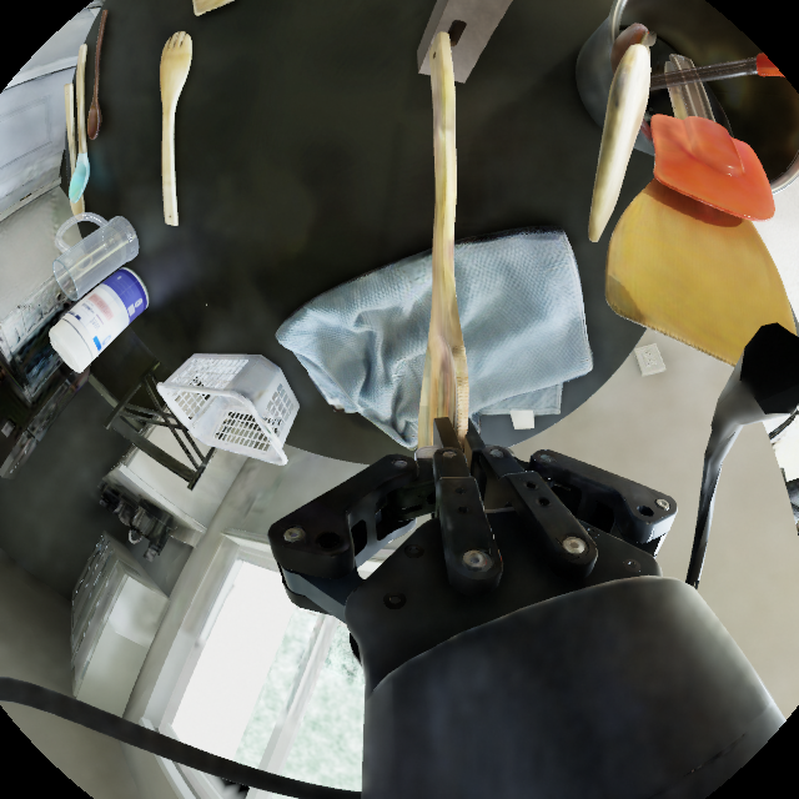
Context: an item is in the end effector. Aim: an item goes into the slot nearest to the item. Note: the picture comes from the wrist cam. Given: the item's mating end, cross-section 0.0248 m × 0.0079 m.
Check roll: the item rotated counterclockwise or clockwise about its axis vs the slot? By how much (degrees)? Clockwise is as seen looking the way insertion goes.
0 degrees
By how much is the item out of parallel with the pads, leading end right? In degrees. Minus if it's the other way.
+2
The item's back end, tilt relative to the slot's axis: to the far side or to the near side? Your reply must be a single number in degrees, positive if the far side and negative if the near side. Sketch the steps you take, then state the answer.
Leading end at (438, 41)
50 mm back along its center line: (441, 88)
If it were straight, that would be at (443, 79)
The difference has a component of 9.1 px to the far side
At about 1.17 px/mm, that's 9.1 / 1.17 = 7.8 mm
Its back end leans asin(7.8 / 50) = 9° that way, so its leading end points to the near side
Answer: +9
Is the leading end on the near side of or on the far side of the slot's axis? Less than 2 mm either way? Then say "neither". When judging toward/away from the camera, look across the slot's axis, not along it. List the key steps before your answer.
Leading end at (438, 41), slot at (454, 33)
Gap along the axis ≈ 22.9 mm
Pushed straight in, it lands at (436, 28)
Its miss has a component of 7.1 px to the near side
Scale that way ≈ 1.03 px/mm
Offset = 7.1 / 1.03 = 6.9 mm
Answer: near side
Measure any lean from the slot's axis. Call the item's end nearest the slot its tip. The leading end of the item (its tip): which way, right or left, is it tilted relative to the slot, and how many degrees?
Right, 3°
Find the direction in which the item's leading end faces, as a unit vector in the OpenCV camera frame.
[0.02, -0.99, -0.16]
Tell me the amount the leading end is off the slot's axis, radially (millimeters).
13.6
